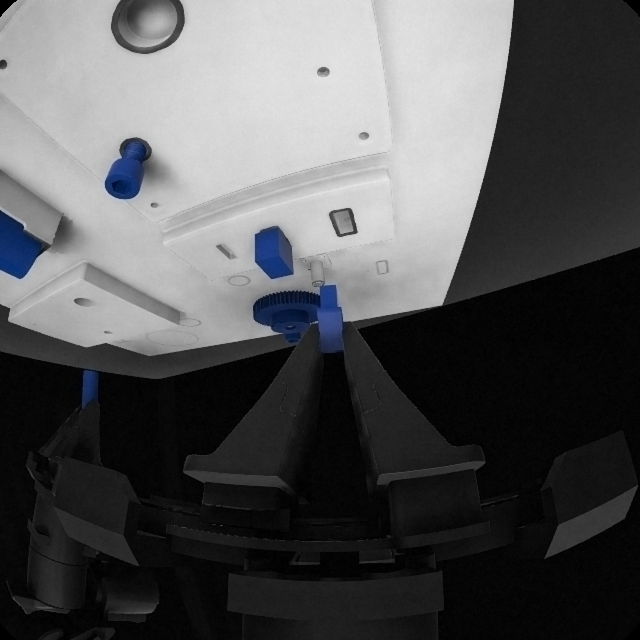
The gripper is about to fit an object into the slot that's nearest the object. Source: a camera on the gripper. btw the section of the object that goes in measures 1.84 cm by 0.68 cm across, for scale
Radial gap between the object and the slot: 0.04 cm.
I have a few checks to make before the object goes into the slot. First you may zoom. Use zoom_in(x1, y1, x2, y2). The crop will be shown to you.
zoom_in(200, 170, 420, 390)
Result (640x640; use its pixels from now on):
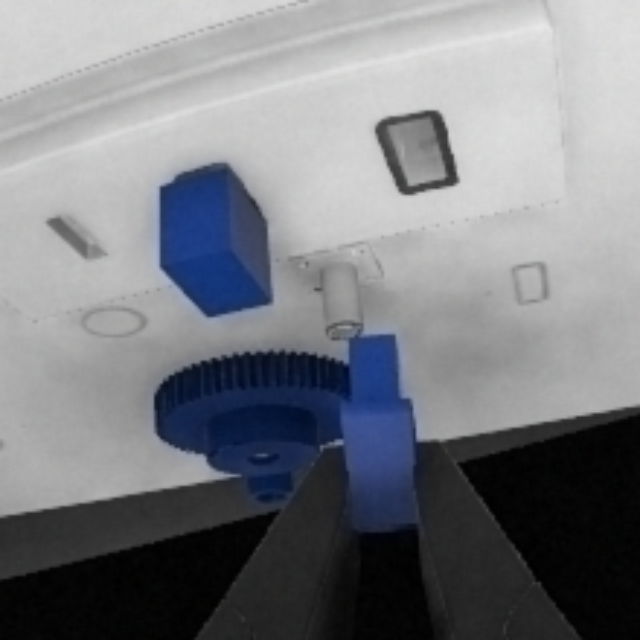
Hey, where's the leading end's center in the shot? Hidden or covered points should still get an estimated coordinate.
(376, 353)
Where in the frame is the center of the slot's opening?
(419, 155)
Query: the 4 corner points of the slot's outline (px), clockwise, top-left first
(385, 126), (431, 116), (449, 181), (408, 189)
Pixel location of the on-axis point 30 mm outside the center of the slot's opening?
(446, 310)
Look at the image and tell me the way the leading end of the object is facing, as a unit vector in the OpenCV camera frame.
[-0.06, -0.98, 0.19]
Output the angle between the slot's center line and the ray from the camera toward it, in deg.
53.9°
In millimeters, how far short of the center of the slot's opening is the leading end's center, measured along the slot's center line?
35.9 mm
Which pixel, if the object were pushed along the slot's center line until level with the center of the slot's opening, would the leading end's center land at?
(351, 162)
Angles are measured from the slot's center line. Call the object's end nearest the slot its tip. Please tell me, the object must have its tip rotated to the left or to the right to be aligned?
To the left.
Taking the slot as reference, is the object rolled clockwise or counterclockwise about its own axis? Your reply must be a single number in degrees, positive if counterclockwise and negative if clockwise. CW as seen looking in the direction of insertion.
-7.6
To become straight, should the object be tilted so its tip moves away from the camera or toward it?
It should be tilted so its tip moves away from the camera.
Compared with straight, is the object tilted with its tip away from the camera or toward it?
It's tilted with its tip toward the camera.
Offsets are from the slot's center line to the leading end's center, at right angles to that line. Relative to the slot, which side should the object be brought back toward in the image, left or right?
Right
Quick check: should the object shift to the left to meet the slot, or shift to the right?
It should shift to the right.
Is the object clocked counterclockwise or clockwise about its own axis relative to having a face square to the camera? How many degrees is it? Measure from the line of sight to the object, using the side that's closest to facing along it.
counterclockwise, 3.3°
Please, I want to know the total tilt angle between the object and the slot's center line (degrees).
8.1°
